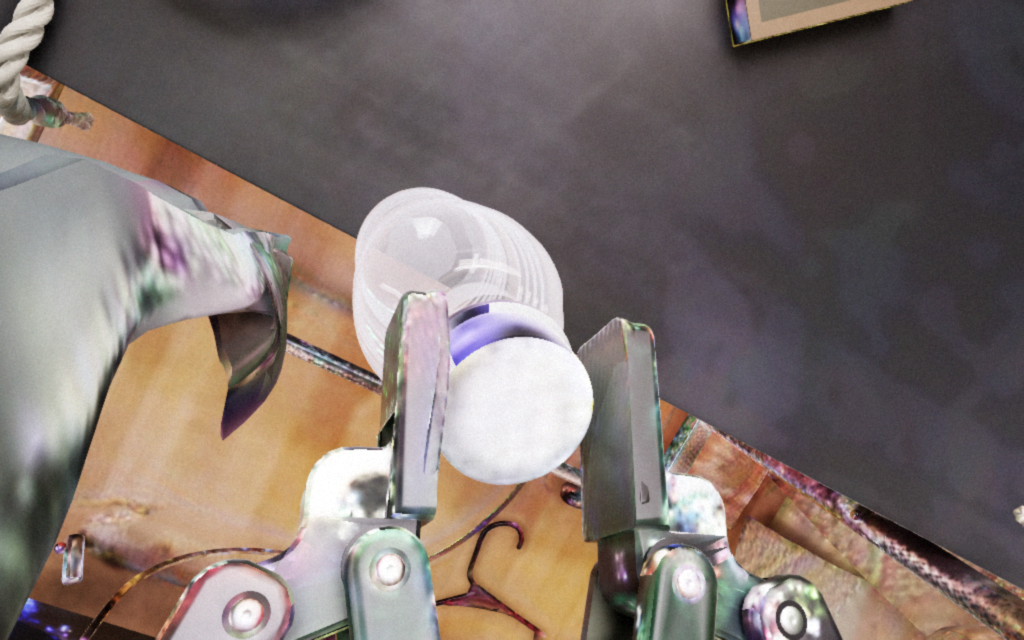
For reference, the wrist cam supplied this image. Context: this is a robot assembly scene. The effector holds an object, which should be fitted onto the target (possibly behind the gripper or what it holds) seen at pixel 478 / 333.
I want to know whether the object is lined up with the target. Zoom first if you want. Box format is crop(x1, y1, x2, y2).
crop(290, 180, 620, 510)
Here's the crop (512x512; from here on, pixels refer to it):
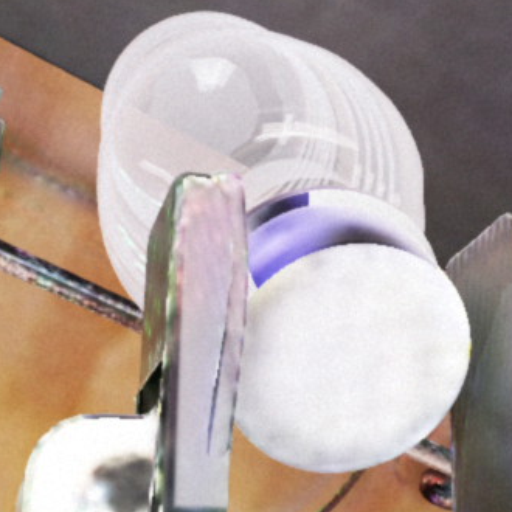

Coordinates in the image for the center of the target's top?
(292, 237)

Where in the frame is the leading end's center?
(317, 301)

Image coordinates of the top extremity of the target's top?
(291, 125)

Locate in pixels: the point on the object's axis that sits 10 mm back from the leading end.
(334, 335)

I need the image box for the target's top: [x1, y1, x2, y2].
[180, 126, 400, 343]

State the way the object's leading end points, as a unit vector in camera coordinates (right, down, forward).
[-0.23, -0.34, 0.91]

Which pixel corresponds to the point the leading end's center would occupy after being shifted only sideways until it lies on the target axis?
(341, 304)

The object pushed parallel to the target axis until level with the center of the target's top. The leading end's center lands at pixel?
(273, 234)

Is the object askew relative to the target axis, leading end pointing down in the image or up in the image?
Up

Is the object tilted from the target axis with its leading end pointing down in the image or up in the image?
Up

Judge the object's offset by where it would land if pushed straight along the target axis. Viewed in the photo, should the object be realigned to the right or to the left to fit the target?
Right

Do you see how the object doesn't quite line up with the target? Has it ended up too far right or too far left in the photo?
It's ended up too far left.

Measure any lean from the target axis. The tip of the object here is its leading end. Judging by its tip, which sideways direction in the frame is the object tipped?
Left

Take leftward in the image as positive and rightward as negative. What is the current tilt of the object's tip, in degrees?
2°

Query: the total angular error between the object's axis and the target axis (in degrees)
9
